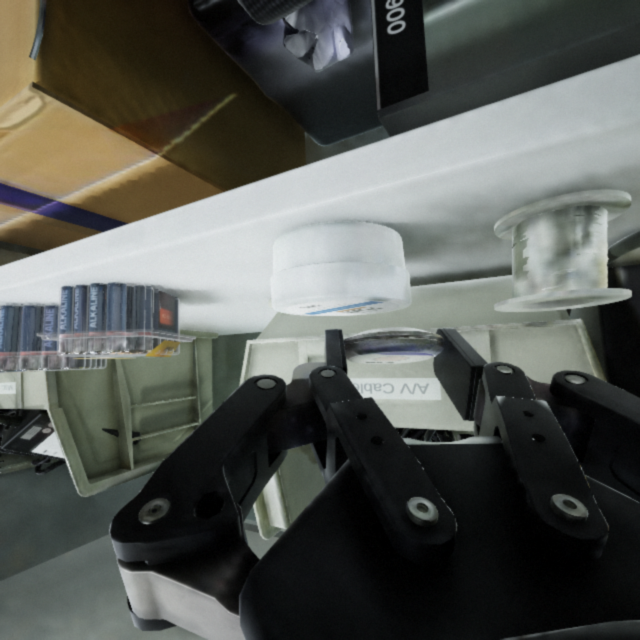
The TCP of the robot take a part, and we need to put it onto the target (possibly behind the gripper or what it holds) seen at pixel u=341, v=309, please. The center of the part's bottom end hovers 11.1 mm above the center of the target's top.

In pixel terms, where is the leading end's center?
x=389, y=333
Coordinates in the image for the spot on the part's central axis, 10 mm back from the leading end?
x=390, y=357
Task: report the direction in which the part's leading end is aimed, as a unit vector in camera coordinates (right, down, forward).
[-0.02, -0.97, 0.25]
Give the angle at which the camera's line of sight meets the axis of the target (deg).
82
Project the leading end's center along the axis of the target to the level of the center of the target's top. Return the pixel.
x=387, y=307
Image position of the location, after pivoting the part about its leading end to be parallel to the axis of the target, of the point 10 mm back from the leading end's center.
x=390, y=357
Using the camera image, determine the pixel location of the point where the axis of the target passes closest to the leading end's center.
x=343, y=335
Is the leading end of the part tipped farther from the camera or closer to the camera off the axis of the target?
Farther
